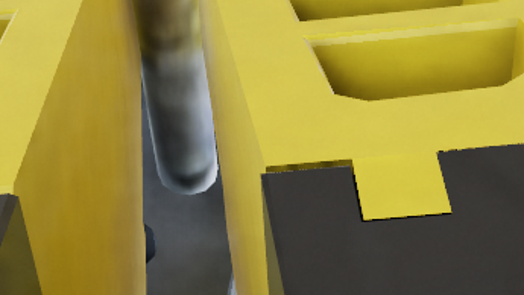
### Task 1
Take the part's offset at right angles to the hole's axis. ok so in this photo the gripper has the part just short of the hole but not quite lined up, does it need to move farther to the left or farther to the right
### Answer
farther to the left

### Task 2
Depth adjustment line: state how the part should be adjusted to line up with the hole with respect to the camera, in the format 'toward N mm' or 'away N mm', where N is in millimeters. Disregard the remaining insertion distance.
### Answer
toward 2 mm
